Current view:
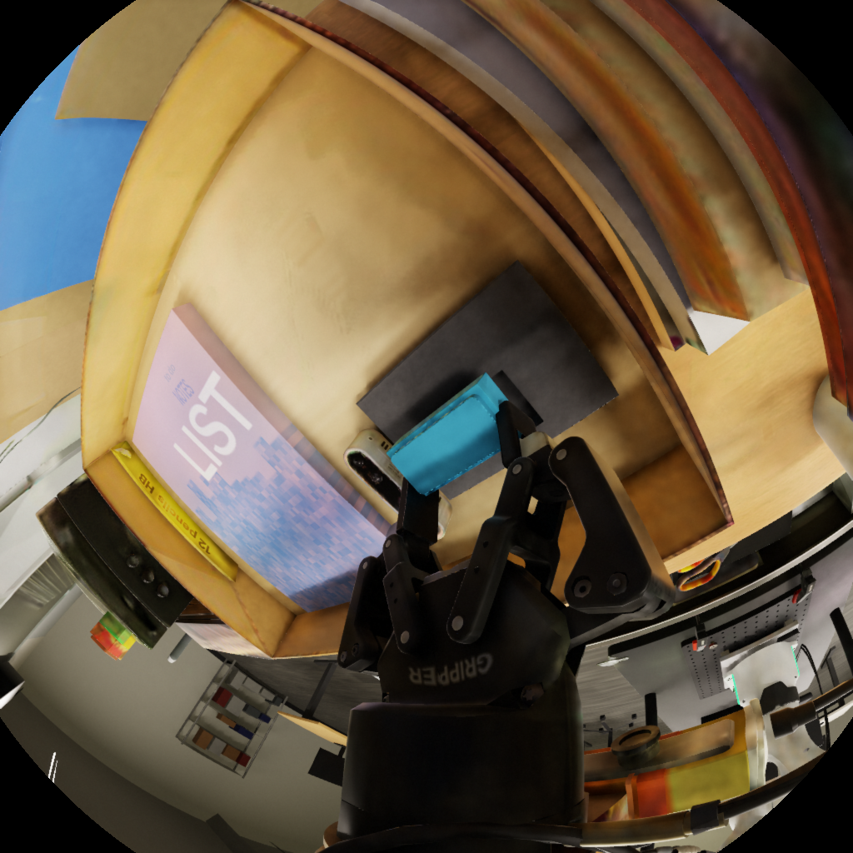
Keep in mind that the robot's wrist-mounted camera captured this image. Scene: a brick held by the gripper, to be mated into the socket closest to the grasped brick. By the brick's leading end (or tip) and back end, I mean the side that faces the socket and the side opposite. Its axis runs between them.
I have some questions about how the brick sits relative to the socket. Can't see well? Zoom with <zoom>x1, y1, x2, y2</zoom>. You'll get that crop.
<zoom>320, 250, 600, 530</zoom>
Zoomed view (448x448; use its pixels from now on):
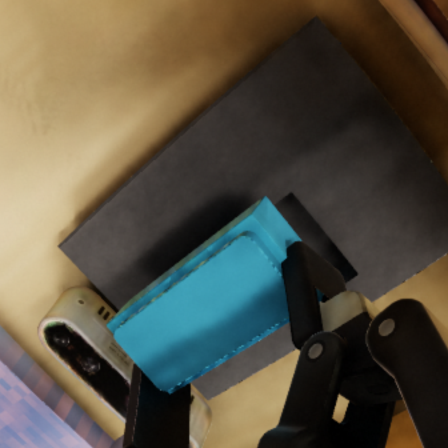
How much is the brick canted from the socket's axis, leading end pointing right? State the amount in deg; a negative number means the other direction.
+6.2
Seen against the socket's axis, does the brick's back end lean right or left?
left
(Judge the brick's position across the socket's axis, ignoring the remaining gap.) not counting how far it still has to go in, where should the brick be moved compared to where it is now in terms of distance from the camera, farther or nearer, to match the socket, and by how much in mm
farther, 3.5 mm
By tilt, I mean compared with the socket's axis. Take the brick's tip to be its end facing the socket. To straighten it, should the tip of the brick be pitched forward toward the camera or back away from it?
The tip should be pitched forward toward the camera.
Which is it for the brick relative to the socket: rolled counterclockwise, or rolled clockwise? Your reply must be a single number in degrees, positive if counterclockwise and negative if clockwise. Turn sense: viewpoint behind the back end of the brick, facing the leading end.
+0.3
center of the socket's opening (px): (248, 288)
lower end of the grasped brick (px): (222, 288)
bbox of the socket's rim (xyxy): [146, 191, 358, 368]
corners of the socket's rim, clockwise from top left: (146, 301), (291, 191), (358, 274), (211, 368)
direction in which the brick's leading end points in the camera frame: [0.35, -0.40, 0.85]
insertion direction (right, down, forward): [0.26, -0.46, 0.85]
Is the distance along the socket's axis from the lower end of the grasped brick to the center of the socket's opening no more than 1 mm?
no
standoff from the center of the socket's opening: 11.7 mm
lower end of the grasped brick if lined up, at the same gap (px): (243, 305)
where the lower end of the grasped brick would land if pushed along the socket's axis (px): (228, 272)
